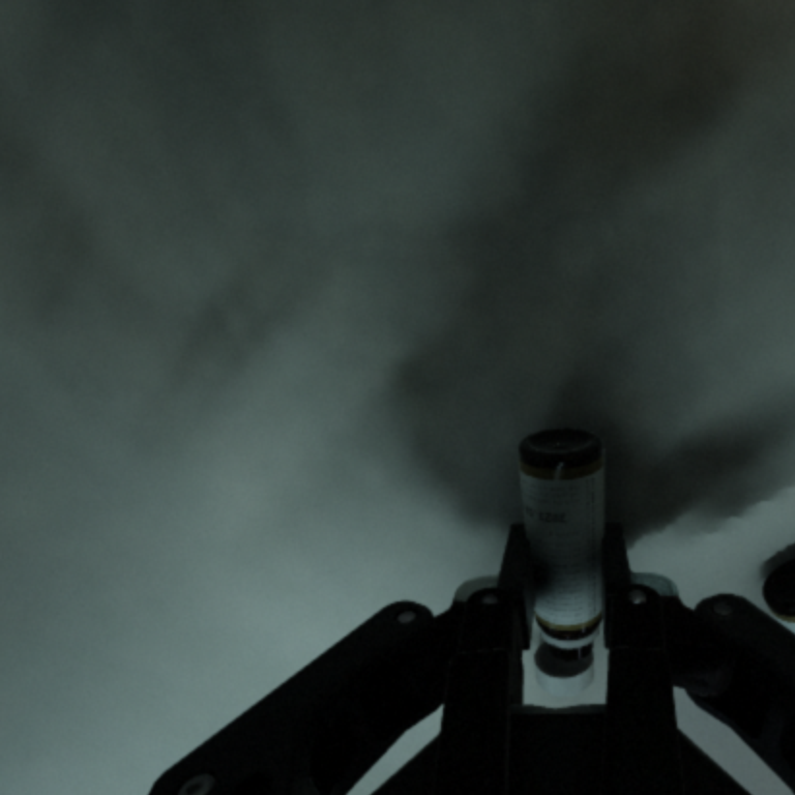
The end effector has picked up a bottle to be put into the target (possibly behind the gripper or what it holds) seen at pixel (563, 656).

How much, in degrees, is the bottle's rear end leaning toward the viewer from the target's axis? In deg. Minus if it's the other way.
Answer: +1.2
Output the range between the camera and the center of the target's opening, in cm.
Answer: 17.7 cm
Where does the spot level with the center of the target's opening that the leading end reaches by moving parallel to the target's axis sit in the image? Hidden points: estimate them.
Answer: (570, 651)
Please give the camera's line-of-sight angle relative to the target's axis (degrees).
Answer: 46.1
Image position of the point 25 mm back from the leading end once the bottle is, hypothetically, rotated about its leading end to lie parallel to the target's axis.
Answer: (568, 588)
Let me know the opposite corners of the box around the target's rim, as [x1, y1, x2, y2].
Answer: [539, 639, 588, 674]
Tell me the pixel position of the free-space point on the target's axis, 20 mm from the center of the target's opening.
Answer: (561, 612)
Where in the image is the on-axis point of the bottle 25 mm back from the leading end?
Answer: (567, 589)
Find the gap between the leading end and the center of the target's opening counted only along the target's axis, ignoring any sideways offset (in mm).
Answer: 3.4
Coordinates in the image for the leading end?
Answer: (570, 644)
